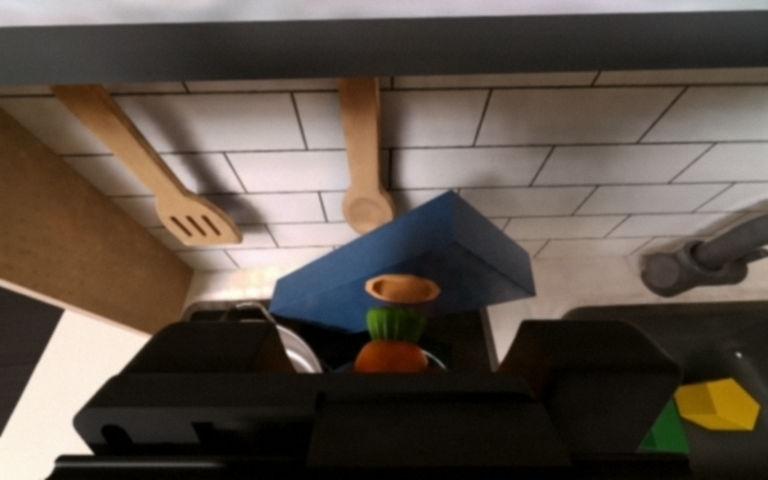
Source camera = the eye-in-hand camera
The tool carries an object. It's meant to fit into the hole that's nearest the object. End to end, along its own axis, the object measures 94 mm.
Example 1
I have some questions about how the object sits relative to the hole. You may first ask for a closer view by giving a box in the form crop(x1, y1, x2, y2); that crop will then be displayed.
crop(320, 250, 460, 390)
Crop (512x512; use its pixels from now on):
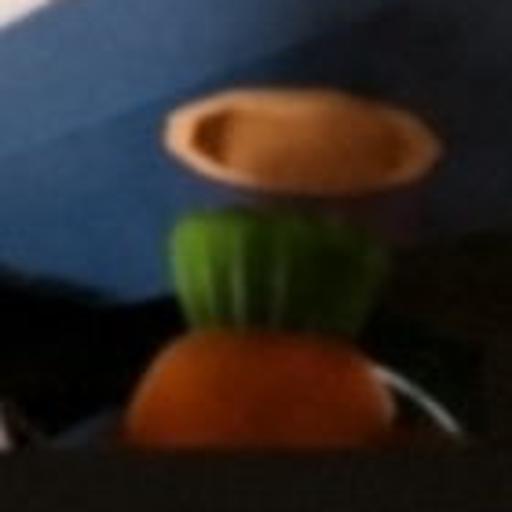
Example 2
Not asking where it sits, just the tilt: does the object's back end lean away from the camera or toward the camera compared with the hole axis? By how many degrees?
Away, 5.4 deg
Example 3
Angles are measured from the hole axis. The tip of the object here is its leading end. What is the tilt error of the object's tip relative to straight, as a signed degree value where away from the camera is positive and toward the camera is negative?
-5.4°
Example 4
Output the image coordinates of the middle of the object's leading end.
x=281, y=209
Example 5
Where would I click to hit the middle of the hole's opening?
x=300, y=146
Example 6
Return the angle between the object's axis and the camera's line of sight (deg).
76.8 deg
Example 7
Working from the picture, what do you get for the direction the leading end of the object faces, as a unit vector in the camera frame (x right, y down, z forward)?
[0.09, -0.90, 0.43]
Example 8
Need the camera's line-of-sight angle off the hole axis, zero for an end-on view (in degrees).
68.3 deg
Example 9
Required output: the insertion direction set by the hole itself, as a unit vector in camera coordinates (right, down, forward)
[0.08, -0.86, 0.51]
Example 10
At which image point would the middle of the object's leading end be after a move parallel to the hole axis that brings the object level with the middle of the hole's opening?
x=285, y=142
